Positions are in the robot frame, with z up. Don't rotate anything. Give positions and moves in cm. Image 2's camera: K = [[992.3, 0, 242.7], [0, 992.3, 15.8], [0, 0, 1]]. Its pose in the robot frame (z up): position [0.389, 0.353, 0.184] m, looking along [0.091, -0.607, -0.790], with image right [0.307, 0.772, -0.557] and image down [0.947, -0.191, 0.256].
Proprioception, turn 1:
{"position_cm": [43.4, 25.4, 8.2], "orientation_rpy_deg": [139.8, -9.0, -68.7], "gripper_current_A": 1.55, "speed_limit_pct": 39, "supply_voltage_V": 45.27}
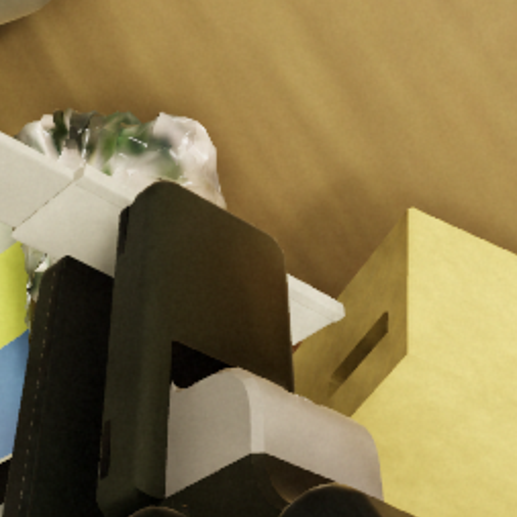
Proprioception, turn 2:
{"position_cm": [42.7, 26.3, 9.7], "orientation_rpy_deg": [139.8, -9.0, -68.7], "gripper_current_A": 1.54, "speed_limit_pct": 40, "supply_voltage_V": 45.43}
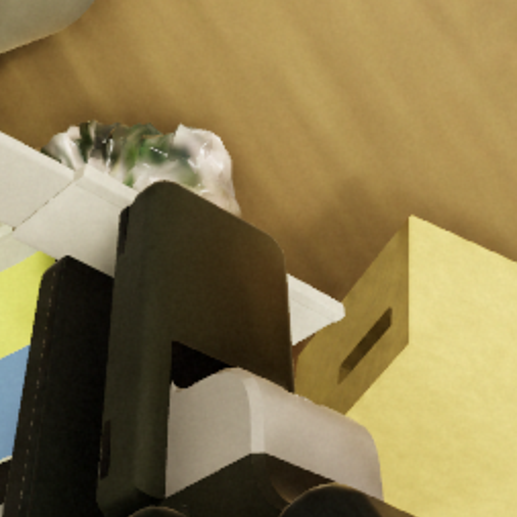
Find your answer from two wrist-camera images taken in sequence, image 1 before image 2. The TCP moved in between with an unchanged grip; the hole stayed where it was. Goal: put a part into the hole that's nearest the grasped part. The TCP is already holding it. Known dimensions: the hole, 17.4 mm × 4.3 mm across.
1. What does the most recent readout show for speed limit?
40%

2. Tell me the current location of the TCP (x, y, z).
[42.7, 26.3, 9.7]

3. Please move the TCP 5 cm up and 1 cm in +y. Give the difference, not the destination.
[0.0, 1.0, 5.0]
